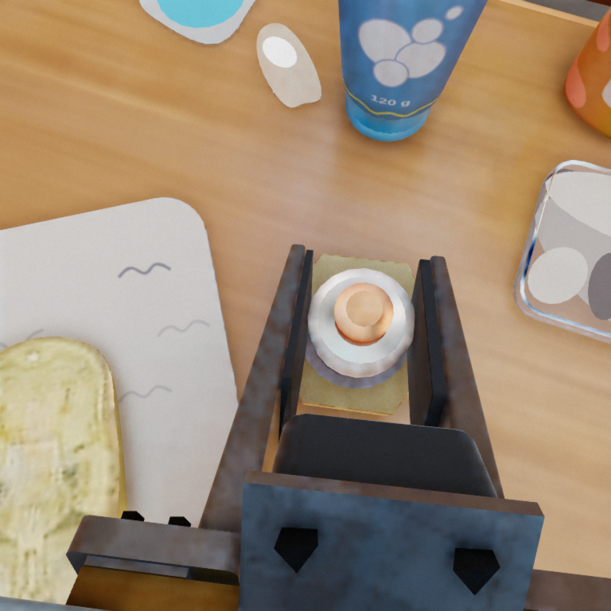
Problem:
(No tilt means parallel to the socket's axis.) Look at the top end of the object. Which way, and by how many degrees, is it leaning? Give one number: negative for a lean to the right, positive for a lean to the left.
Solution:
+2°
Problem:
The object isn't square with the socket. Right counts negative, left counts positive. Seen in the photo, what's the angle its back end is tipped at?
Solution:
2°
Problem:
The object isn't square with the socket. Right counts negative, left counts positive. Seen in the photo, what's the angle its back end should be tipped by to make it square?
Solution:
-2°
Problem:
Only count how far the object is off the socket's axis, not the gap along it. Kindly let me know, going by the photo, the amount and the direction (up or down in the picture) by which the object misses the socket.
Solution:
Down, 2.6 mm
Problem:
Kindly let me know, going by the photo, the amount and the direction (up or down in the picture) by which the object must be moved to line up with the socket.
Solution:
Up, 2.6 mm
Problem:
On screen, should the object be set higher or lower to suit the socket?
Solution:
higher
